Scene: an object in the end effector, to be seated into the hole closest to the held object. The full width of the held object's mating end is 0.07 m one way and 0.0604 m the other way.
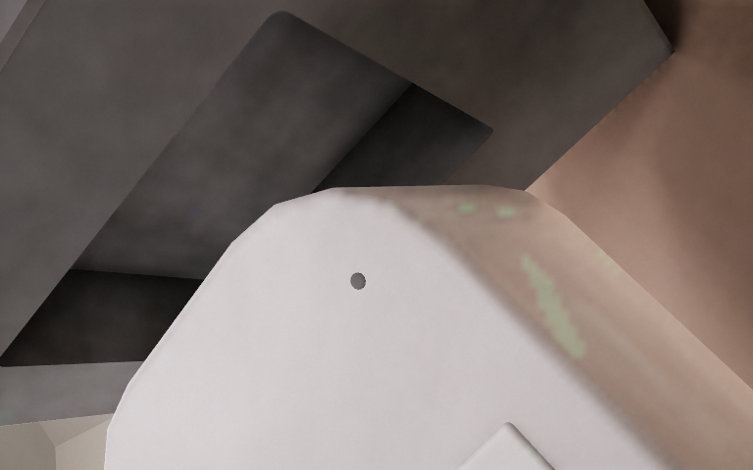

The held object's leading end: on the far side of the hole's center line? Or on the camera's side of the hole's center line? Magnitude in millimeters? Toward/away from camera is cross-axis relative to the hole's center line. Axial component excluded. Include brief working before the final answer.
Leading end at (296, 286), hole at (271, 236)
Gap along the axis ≈ 9.3 mm
Pushed straight in, it lands at (272, 245)
Its miss has a component of 8.3 px away from the camera
Scale that way ≈ 2.89 px/mm
Offset = 8.3 / 2.89 = 2.9 mm
=> far side, 2.9 mm

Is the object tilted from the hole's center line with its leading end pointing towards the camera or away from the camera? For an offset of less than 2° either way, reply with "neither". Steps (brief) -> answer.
If it were straight, the object would be seen about 64° from end-on
It's seen about 72° from end-on
Its rear end leans 72 - 64 = 8° away from the camera, so its leading end points towards the camera
=> towards

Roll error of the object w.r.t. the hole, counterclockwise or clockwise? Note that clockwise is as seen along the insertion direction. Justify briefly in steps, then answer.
Across its leading end, its midline runs from (230, 368) to (371, 193)
Matched to the hole, that would run from (227, 369) to (373, 193)
So it's rolled about 2° counterclockwise
=> counterclockwise

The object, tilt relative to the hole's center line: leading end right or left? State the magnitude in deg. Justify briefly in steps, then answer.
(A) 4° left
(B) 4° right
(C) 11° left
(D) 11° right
Leading end at (296, 286)
30 mm back along its center line: (415, 421)
If it were straight, that would be at (385, 439)
The difference has a component of 35.5 px right
At about 6.49 px/mm, that's 35.5 / 6.49 = 5.5 mm
Its rear end leans asin(5.5 / 30) = 11° that way, so its leading end points left
=> C

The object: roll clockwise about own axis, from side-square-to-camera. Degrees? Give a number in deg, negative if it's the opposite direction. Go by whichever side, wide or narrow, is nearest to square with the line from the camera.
-30
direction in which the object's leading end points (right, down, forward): [-0.66, -0.69, 0.28]
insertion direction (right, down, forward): [-0.50, -0.74, 0.44]
